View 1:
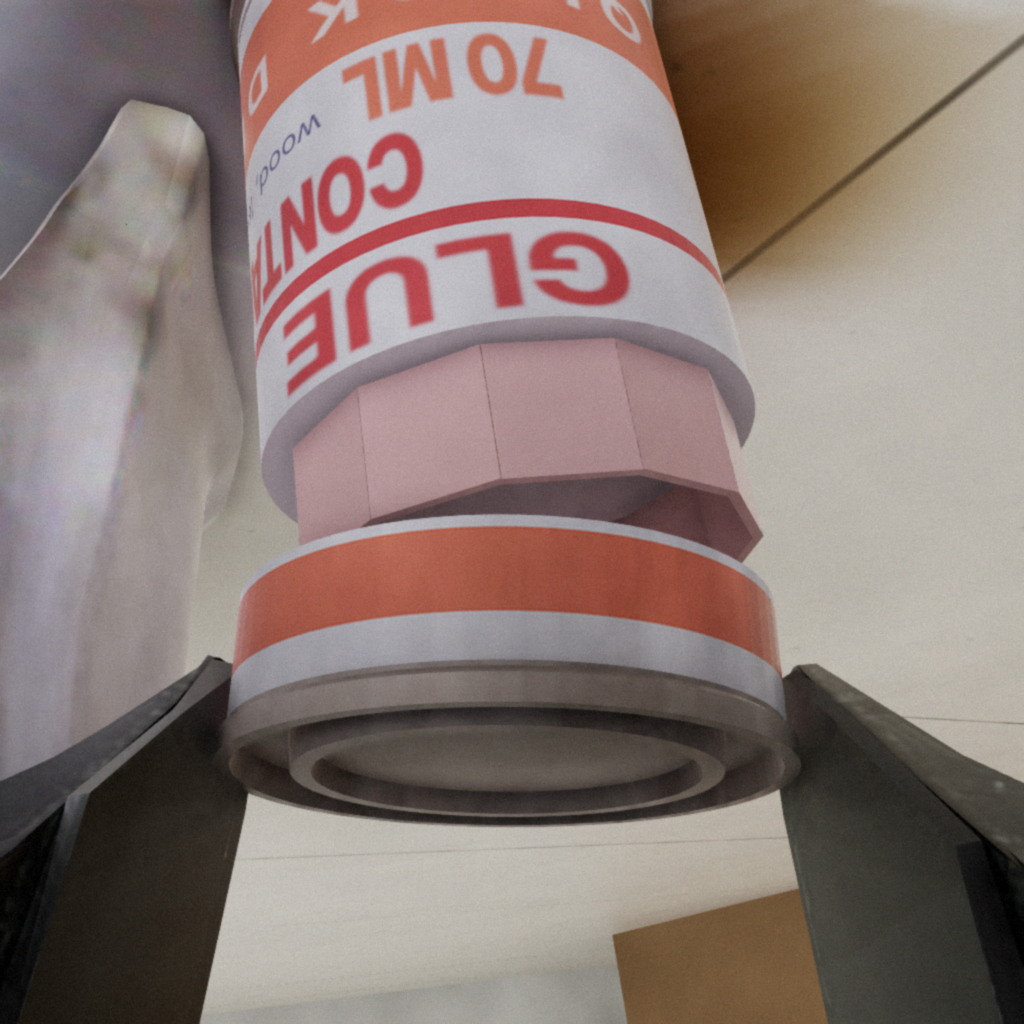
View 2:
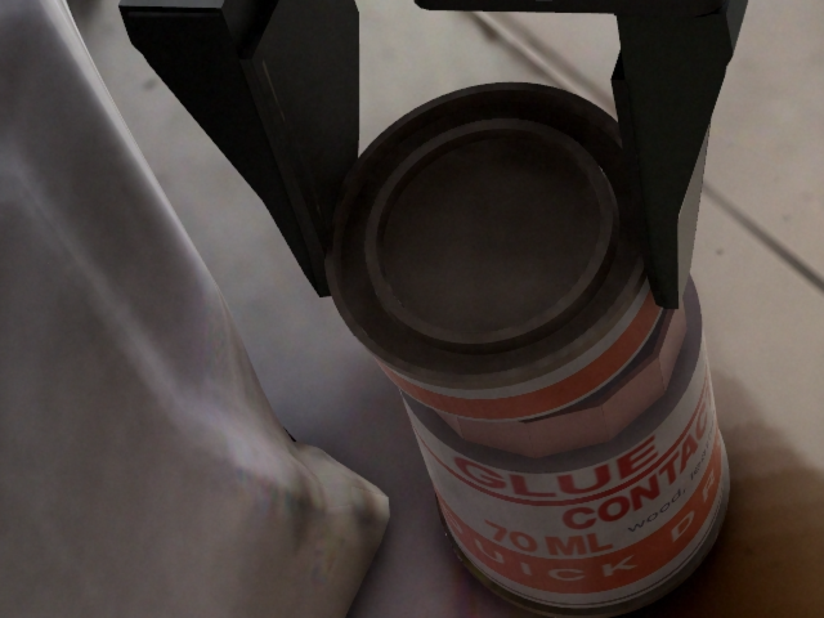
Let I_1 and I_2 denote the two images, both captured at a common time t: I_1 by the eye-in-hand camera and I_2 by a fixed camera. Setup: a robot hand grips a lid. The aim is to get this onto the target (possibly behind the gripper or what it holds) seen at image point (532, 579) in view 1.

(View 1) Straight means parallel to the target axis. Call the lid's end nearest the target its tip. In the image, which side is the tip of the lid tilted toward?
Right

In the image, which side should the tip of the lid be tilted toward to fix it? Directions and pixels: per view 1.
Left
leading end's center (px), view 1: [508, 623]
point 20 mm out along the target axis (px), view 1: [556, 726]
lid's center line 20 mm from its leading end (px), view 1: [508, 778]
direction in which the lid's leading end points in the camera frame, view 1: [0.00, -0.91, 0.42]
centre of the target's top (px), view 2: [534, 290]
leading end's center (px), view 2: [513, 275]
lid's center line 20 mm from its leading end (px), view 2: [487, 229]
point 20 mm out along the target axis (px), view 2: [523, 245]
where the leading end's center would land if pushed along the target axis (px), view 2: [516, 288]
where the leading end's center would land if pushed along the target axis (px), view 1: [502, 582]

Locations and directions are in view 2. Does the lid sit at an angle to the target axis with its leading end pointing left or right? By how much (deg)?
right, 8°
